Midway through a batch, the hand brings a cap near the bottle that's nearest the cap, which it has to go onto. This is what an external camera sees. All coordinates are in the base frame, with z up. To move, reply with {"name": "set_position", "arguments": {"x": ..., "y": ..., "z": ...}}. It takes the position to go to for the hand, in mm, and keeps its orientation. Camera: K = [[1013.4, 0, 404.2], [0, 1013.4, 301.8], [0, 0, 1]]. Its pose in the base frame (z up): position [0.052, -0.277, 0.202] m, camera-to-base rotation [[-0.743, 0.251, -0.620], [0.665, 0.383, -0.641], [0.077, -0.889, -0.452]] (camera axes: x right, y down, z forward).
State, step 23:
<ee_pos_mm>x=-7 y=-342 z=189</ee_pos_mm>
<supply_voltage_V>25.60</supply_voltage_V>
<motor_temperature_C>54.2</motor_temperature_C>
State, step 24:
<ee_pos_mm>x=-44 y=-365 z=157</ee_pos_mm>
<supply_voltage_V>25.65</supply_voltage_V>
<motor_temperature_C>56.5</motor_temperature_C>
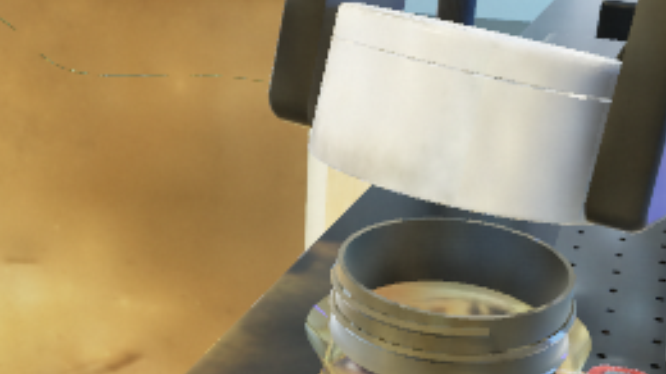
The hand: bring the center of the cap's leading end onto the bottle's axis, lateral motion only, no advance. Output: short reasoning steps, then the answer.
Now at x=-44 y=-365 z=157
Move by x=-2 y=-1 z=0
x: -44 - 2 = -46
y: -365 - 1 = -366
z: 157 + 0 = 157
Final answer: {"name": "set_position", "arguments": {"x": -46, "y": -366, "z": 157}}
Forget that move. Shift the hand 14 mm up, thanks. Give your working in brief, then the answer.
Now at x=-44 y=-365 z=157
Move by x=0 y=0 z=14
x: -44 + 0 = -44
y: -365 + 0 = -365
z: 157 + 14 = 171
Final answer: {"name": "set_position", "arguments": {"x": -44, "y": -365, "z": 171}}
